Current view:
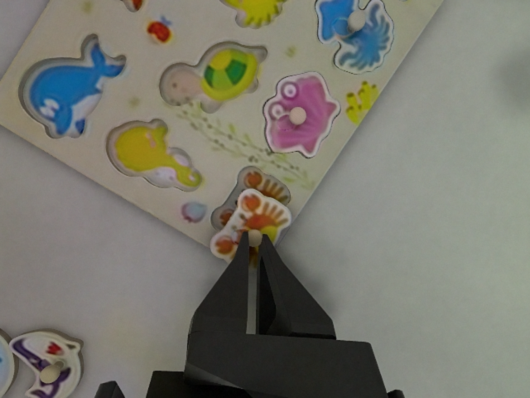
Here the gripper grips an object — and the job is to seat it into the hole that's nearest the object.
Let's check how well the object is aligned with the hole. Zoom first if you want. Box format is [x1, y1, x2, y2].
[140, 120, 350, 330]
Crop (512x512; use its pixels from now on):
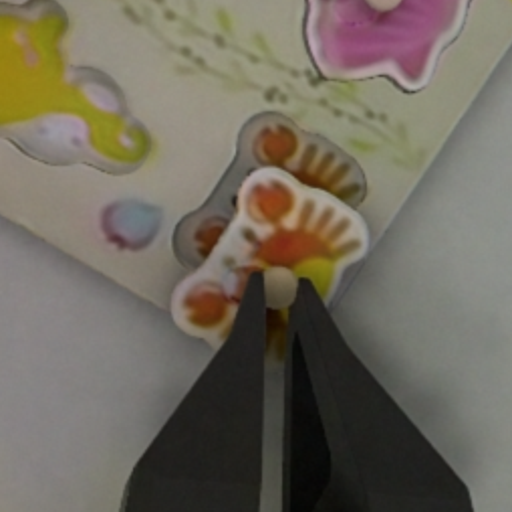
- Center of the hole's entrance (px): (268, 214)
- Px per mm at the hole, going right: 3.2
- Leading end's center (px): (269, 270)

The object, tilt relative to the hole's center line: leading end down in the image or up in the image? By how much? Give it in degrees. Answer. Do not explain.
Up, 2.6°

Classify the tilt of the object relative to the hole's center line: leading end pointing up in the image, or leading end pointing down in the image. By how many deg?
Up, 2.6°

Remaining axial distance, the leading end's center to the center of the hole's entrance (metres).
Hard to tell from nearly end-on: roughly 0.0000 to 0.0130 m. A look from the side would help.

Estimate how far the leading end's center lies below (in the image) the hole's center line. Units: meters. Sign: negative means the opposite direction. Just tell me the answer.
+0.0160

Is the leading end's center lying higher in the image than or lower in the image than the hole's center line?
Lower
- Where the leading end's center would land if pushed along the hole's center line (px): (269, 264)
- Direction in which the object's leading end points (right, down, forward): [-0.16, -0.13, 0.98]
